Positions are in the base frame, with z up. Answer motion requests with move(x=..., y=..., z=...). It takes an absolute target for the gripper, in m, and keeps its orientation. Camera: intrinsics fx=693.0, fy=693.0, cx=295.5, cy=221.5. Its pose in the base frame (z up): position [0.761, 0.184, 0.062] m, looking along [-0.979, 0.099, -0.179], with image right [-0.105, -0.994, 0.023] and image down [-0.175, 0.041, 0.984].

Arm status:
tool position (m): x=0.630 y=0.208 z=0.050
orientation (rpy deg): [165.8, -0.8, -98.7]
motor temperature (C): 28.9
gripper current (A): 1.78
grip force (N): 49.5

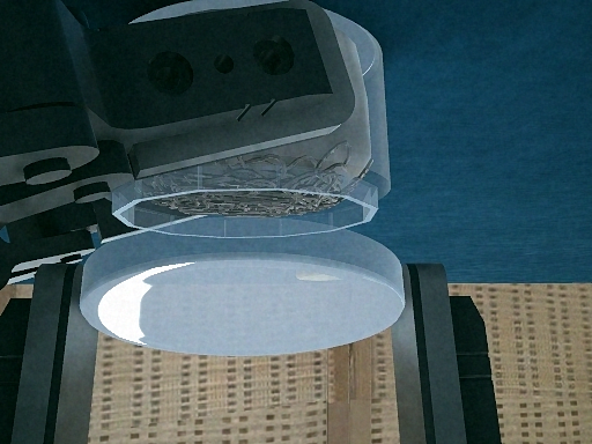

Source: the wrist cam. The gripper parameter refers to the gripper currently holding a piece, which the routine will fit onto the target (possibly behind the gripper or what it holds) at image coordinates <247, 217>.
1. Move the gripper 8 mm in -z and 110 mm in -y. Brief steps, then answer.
Now at x=0.630 y=0.208 z=0.050
Move by x=0.000 y=-0.110 z=-0.008
x: 0.630 + 0.000 = 0.630
y: 0.208 - 0.110 = 0.098
z: 0.050 - 0.008 = 0.042
Answer: move(x=0.630, y=0.098, z=0.042)
